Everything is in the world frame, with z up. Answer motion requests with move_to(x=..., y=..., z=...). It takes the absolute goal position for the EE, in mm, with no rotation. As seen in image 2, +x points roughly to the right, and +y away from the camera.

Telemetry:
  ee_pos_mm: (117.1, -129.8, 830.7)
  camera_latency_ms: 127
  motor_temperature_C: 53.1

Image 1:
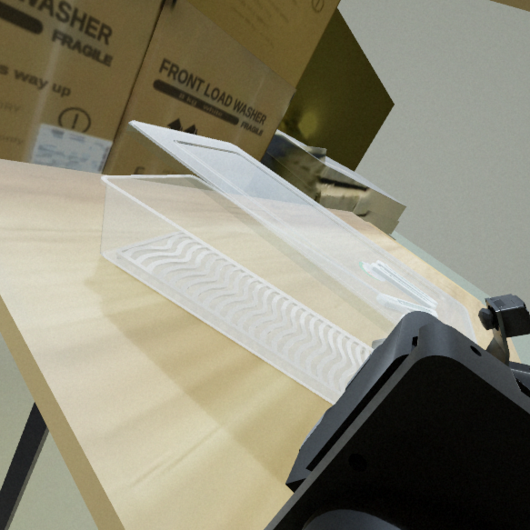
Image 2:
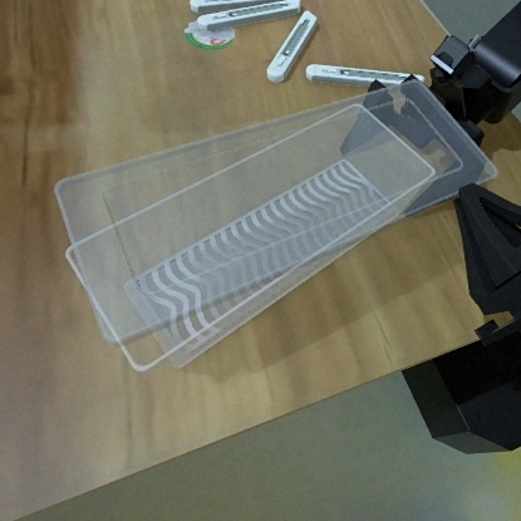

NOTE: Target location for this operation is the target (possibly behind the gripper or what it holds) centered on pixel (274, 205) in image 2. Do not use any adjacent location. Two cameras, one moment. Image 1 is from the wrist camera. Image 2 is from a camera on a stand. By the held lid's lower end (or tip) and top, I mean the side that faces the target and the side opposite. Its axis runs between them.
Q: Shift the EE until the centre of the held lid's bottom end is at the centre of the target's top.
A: move_to(x=97.7, y=-119.7, z=792.5)
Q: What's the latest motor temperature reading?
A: 53.1 C
